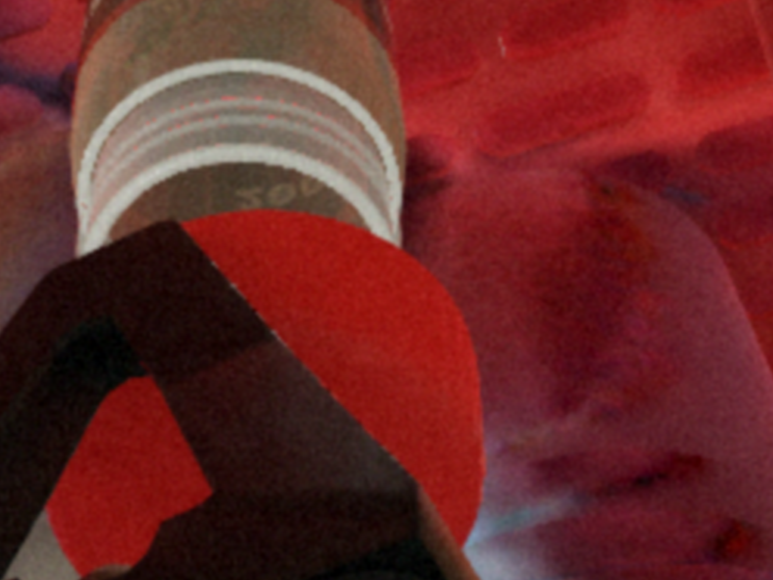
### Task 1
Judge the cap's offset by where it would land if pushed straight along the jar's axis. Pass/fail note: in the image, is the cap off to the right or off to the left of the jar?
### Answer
Off to the right
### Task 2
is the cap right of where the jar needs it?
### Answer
yes
